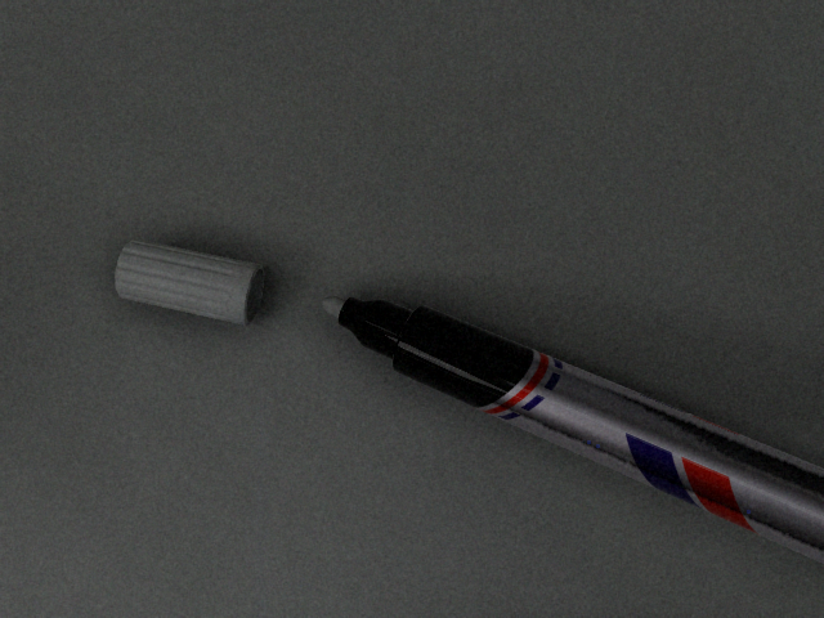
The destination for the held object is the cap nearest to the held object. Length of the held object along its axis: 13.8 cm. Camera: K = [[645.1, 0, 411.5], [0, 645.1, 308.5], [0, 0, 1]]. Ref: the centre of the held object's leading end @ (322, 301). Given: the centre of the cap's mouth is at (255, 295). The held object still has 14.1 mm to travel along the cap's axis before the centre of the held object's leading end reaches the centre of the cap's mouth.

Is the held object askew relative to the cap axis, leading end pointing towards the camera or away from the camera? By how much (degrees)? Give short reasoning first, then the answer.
If it were straight, the held object would be seen about 83° from end-on
It's seen about 67° from end-on
Its rear end leans 83 - 67 = 16° towards the camera, so its leading end points away from the camera
=> Away, 16 degrees
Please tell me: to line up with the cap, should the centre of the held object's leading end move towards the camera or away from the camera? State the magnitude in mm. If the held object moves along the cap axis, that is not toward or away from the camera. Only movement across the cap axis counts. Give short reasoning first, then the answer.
Leading end at (322, 301), cap at (255, 295)
Gap along the axis ≈ 14.1 mm
Pushed straight in, it lands at (258, 287)
Its miss has a component of 1.7 px away from the camera
Scale that way ≈ 1.09 px/mm
Offset = 1.7 / 1.09 = 1.6 mm
=> Towards, 1.6 mm
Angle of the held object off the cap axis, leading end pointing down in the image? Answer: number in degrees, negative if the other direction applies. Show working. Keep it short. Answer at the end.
Leading end at (322, 301)
50 mm back along its center line: (540, 394)
If it were straight, that would be at (548, 349)
The difference has a component of 43.7 px down in the image
At about 4.85 px/mm, that's 43.7 / 4.85 = 9.0 mm
Its rear end leans asin(9.0 / 50) = 10° that way, so its leading end points up in the image
=> -10
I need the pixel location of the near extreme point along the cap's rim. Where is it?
(248, 294)
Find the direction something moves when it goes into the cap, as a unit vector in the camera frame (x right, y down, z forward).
[-0.98, -0.21, -0.01]
